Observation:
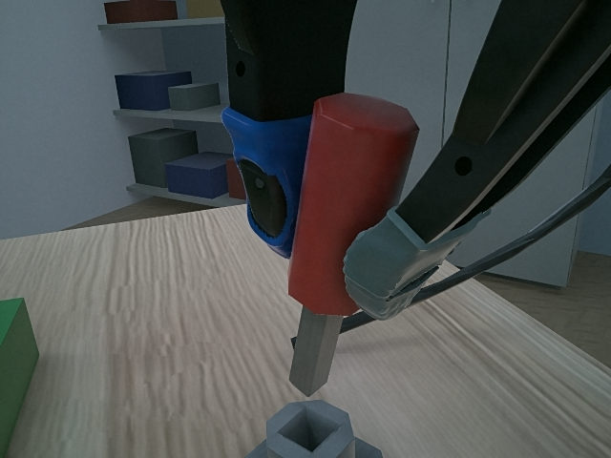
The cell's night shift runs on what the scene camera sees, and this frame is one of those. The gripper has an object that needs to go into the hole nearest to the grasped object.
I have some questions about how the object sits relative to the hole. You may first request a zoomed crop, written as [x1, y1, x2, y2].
[170, 198, 430, 458]
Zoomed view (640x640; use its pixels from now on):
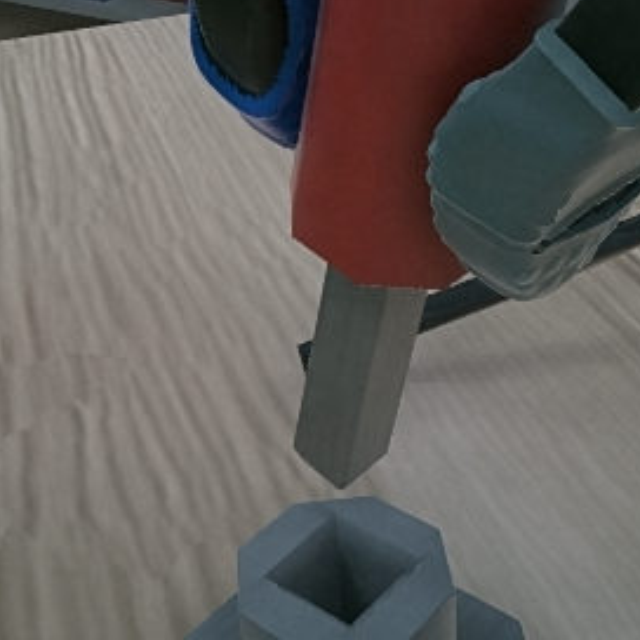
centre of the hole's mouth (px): [343, 569]
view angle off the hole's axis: 47 deg
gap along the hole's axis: 14.8 mm
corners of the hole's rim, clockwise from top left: [268, 576], [336, 517], [417, 561], [351, 626]
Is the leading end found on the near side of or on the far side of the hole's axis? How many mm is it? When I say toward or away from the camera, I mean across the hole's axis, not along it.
0.3 mm to the far side
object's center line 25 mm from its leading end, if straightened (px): [328, 261]
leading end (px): [337, 461]
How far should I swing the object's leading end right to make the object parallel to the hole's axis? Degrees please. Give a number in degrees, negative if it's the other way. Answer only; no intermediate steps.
10
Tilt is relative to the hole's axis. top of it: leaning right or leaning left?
right
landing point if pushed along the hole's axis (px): [342, 567]
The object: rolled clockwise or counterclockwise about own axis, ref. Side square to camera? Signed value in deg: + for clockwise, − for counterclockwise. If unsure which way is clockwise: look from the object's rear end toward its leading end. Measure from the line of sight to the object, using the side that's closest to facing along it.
32
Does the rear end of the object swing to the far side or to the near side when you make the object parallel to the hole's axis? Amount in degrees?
12 deg to the far side
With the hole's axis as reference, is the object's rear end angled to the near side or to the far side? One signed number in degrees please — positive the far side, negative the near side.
-12
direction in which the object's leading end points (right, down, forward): [-0.14, 0.83, 0.55]
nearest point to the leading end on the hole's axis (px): [338, 462]
